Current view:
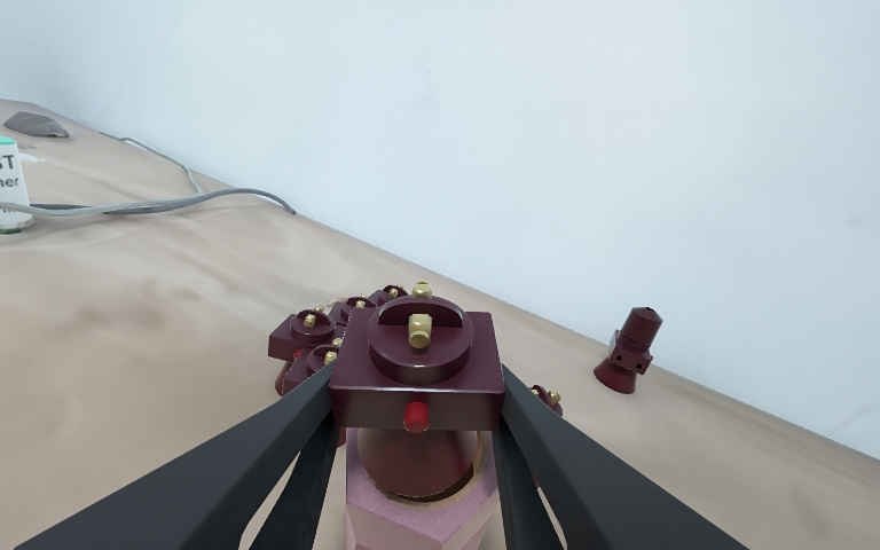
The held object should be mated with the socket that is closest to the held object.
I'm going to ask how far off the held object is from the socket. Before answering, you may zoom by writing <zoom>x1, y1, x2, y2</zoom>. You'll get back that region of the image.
<zoom>240, 140, 630, 530</zoom>
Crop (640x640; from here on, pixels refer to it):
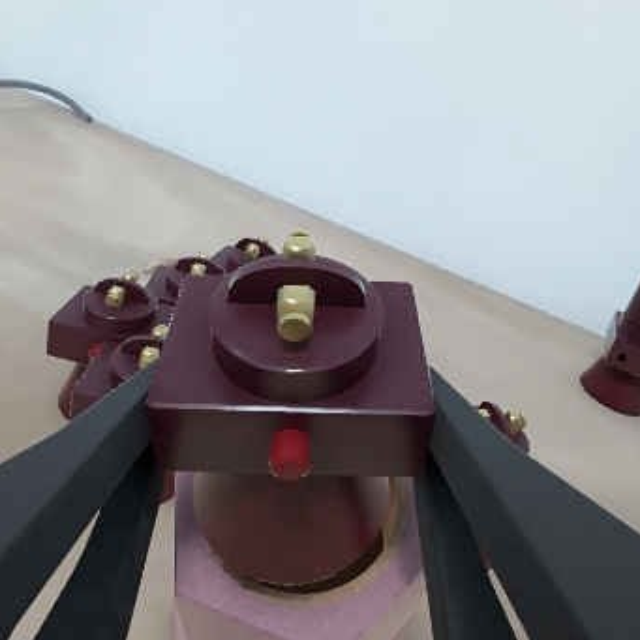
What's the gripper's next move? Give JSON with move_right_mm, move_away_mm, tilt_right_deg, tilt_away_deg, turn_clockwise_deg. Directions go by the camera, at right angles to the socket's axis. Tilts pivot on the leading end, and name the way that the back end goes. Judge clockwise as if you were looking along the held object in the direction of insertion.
{"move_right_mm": 3.0, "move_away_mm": 2.3, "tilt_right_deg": 1, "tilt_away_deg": -5, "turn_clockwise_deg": 0}
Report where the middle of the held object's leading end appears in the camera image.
[292, 482]
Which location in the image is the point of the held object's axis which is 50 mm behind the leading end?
[296, 323]
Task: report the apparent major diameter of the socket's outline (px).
189 px
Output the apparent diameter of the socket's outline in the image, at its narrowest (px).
187 px
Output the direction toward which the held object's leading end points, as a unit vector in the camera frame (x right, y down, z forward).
[-0.05, 0.82, 0.57]
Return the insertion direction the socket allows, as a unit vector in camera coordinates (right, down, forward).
[-0.07, 0.77, 0.64]
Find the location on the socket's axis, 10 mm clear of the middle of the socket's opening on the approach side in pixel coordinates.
[306, 468]
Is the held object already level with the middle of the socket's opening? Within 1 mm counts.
No
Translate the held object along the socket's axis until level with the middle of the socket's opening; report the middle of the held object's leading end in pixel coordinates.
[291, 497]
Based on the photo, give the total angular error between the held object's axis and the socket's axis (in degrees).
5°
